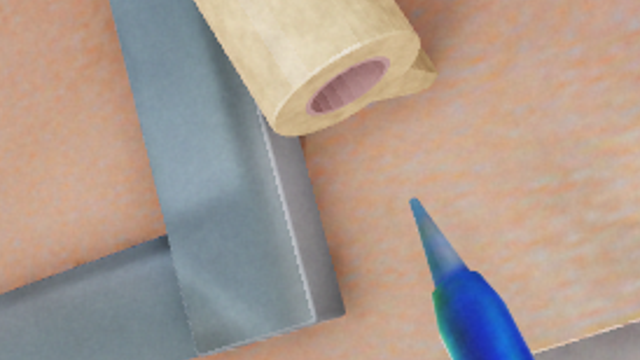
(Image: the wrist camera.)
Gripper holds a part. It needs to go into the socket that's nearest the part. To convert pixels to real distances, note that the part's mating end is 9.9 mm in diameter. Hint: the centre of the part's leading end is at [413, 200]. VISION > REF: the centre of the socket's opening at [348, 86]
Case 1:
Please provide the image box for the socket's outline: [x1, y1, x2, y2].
[311, 60, 384, 112]

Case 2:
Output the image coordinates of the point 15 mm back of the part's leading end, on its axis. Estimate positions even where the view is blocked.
[448, 270]

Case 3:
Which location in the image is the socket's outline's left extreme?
[311, 109]

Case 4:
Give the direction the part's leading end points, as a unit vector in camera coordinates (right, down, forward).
[-0.37, -0.71, 0.60]

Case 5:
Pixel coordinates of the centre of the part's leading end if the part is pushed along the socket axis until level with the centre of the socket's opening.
[334, 76]

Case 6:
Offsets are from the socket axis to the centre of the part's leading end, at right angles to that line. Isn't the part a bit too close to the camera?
Yes

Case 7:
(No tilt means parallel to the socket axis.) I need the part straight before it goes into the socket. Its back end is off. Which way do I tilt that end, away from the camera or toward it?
Away from the camera.

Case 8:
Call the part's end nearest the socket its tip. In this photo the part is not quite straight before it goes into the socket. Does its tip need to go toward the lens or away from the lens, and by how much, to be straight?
Toward the lens, 20°

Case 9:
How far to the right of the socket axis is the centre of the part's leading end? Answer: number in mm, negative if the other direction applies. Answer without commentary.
-1.1

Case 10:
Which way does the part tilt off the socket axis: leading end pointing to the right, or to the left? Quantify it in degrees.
Right, 5°
